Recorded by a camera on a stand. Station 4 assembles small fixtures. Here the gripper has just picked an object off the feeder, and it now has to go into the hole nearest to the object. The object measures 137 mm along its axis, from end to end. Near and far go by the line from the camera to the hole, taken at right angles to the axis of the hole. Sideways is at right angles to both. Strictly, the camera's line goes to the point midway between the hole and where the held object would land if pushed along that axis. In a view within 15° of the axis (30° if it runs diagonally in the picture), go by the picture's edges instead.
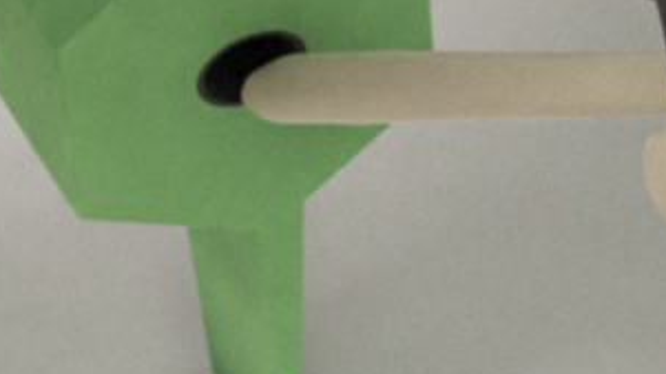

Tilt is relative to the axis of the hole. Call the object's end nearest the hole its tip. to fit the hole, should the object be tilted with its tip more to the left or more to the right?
right
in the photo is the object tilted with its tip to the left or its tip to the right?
left
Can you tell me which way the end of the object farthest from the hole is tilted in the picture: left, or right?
Right
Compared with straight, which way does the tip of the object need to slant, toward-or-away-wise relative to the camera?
Toward the camera
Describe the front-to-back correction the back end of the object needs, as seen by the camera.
Leaning away from the camera
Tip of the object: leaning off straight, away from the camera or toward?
Away
